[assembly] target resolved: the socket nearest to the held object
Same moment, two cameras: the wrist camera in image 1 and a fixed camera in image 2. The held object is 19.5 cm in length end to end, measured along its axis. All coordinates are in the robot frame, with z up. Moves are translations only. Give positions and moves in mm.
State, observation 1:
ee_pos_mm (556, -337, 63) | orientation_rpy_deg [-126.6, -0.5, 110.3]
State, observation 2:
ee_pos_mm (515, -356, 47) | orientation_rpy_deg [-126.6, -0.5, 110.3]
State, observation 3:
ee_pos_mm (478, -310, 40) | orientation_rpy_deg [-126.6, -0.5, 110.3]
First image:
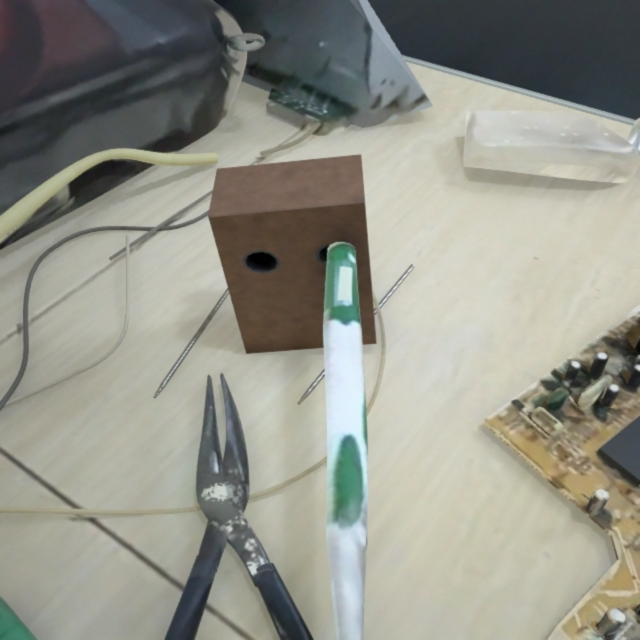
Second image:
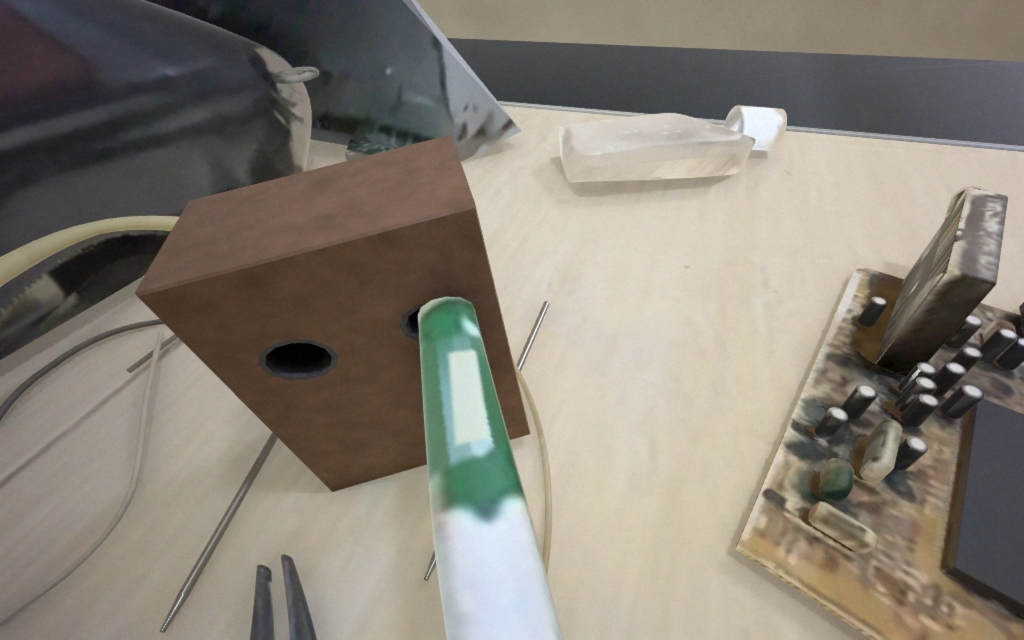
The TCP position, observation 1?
(556, -337, 63)
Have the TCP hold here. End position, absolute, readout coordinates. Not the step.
(478, -310, 40)
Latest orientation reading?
[-126.6, -0.5, 110.3]
